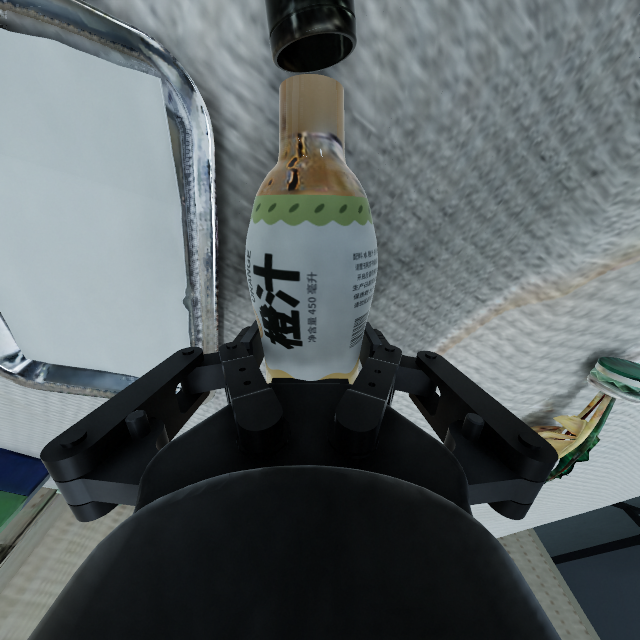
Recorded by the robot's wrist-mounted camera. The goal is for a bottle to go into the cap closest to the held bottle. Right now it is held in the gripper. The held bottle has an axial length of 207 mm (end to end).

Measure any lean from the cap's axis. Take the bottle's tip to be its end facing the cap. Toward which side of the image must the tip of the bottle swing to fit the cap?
Left

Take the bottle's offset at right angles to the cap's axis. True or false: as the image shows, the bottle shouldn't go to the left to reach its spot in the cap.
True

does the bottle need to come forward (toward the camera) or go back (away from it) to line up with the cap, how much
forward, 2.4 mm

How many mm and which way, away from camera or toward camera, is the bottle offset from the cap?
2.4 mm away from the camera.

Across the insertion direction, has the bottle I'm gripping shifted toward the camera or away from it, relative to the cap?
It has shifted away from the camera.

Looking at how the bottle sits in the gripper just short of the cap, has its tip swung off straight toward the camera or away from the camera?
Its tip has swung 7° away from the camera.
